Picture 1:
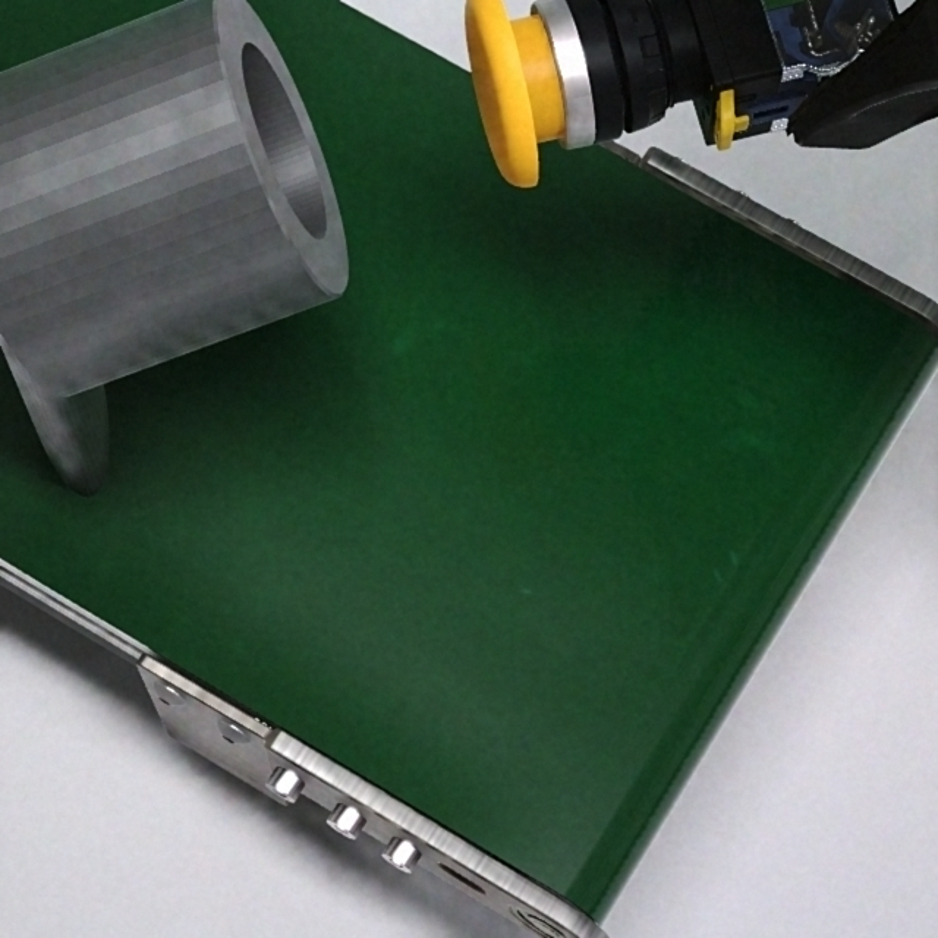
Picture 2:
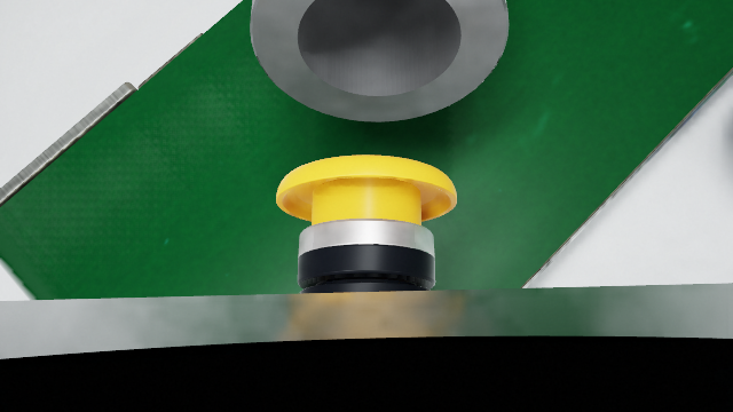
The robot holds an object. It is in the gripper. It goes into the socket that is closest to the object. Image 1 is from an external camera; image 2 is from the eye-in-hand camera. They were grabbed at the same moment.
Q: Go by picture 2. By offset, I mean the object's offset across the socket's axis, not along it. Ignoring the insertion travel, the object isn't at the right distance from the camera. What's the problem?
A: It's too far from the camera.

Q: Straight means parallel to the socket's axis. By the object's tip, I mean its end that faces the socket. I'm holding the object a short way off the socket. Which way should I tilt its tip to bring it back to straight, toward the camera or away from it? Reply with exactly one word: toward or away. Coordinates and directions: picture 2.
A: away

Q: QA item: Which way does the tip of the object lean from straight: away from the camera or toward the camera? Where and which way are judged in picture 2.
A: The tip leans 16° toward the camera.

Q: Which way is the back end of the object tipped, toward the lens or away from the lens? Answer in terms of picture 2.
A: Away from the lens

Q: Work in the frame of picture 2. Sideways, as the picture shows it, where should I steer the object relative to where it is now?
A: Further right
